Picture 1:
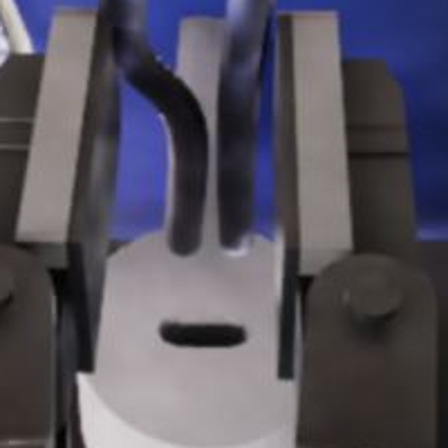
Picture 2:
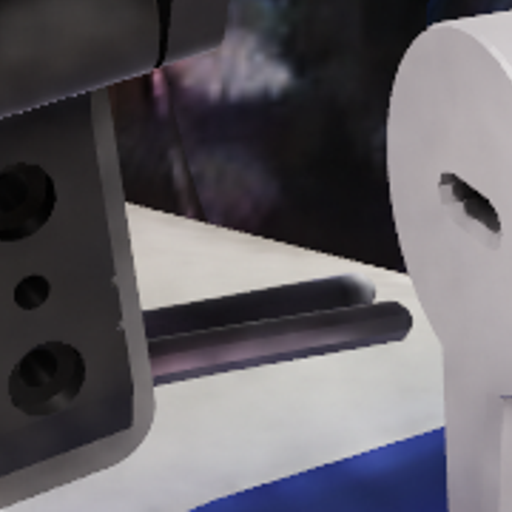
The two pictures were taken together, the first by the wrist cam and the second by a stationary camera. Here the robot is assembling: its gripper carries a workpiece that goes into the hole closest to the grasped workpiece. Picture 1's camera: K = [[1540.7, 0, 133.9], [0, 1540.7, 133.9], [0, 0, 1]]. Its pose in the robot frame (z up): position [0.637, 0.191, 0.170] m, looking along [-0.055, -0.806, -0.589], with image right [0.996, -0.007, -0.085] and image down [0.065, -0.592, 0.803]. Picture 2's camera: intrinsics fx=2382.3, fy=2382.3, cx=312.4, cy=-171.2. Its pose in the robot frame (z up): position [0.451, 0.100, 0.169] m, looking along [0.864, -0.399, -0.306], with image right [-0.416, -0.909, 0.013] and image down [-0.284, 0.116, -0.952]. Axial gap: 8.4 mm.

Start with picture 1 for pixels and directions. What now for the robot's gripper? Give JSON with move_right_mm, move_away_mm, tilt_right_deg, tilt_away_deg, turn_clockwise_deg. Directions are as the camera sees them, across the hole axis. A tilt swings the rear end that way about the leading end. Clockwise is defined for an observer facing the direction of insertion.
{"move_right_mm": 0.0, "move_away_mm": -8.4, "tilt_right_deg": 0, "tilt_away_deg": 2, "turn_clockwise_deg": 0}
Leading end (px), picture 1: [209, 249]
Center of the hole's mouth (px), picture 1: [204, 330]
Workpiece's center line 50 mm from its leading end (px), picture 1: [222, 33]
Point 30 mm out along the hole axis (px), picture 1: [211, 215]
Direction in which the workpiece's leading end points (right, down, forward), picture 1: [0.01, 0.56, 0.83]
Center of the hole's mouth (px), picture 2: [469, 209]
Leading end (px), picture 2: [391, 303]
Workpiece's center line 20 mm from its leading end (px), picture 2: [202, 336]
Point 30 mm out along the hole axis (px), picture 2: [185, 267]
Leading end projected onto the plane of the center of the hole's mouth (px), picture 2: [466, 286]
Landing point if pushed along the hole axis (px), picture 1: [207, 280]
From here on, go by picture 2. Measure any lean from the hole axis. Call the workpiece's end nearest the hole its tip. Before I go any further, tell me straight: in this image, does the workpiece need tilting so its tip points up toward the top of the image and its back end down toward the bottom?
Yes
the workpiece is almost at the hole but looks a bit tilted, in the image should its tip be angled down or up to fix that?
its tip should be angled up.
